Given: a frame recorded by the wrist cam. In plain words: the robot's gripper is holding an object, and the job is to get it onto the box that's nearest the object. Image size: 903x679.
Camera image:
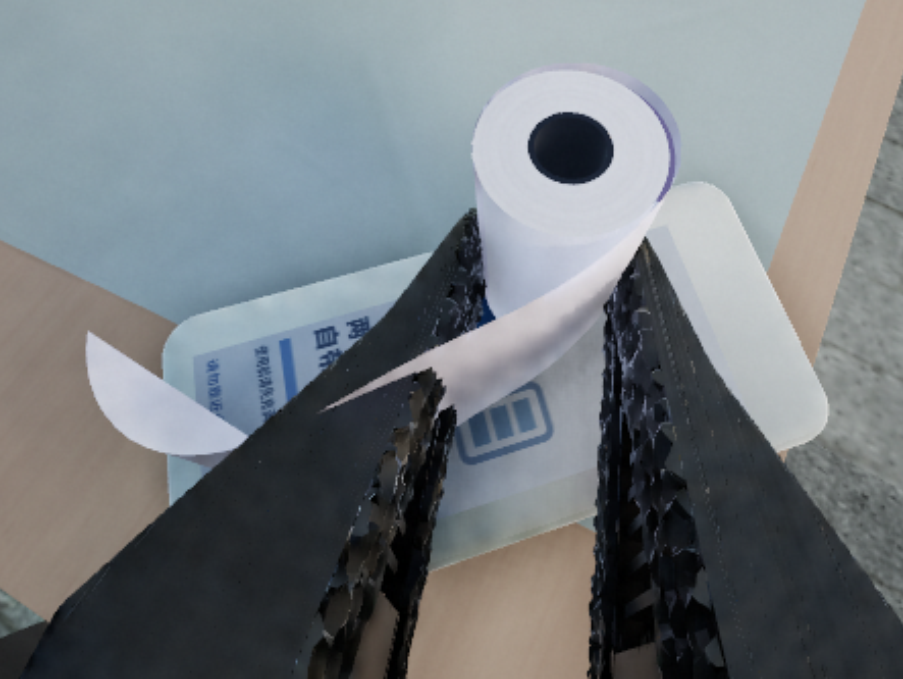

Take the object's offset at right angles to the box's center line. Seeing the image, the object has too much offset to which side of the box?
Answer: The left

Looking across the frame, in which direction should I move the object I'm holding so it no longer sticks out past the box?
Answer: To the right.

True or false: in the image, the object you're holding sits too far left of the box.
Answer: True

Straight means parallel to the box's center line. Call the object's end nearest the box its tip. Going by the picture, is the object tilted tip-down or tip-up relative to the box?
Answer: tip-down

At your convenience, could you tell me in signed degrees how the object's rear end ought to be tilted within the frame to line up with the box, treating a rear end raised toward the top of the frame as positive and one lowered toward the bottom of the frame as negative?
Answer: -4°

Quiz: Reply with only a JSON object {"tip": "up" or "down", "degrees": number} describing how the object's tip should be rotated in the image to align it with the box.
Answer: {"tip": "up", "degrees": 4}

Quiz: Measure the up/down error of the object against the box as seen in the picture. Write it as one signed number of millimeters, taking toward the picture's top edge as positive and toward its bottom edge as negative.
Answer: +1.6 mm

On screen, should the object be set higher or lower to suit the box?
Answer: lower

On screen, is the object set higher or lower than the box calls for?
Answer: higher
